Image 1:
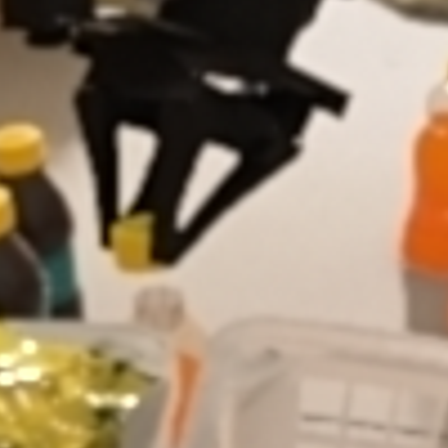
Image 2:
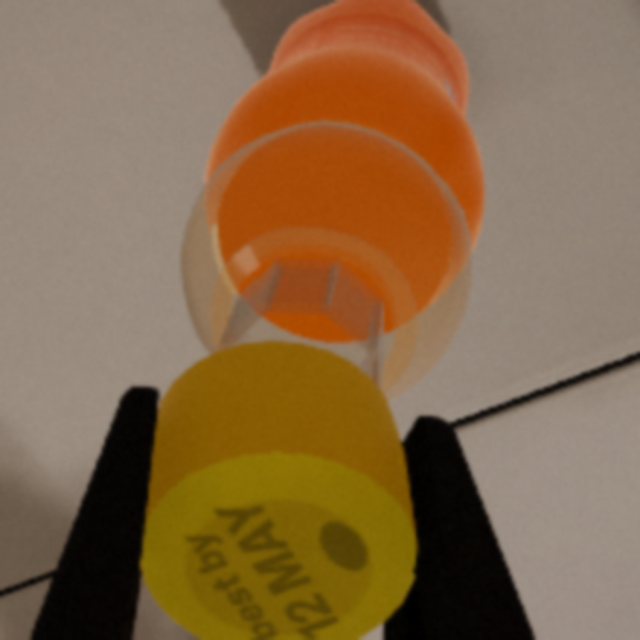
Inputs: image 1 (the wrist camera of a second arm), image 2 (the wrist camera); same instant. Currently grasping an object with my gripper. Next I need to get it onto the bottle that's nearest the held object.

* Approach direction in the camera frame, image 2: [0.21, -0.32, 0.93]

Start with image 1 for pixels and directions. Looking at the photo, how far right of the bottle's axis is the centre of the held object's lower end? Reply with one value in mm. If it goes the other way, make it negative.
-3.6

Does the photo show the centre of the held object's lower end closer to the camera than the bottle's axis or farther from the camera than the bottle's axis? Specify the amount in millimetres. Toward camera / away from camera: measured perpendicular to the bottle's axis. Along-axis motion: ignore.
Closer, 4.2 mm

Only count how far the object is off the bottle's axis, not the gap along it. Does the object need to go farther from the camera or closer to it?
Farther from the camera, by 4.2 mm.
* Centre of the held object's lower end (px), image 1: [148, 262]
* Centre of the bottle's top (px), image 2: [298, 375]
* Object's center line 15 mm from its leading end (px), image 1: [145, 233]
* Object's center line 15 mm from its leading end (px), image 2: [276, 540]
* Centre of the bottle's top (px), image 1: [158, 298]

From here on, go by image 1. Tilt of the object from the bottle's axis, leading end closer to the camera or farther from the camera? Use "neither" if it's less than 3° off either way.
Closer

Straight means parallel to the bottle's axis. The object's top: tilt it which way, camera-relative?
Toward the camera.
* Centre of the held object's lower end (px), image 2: [273, 440]
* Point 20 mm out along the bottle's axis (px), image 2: [279, 457]
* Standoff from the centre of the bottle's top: 25.3 mm
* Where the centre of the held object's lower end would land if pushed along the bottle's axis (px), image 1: [150, 303]
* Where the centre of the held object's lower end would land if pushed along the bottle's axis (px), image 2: [299, 338]
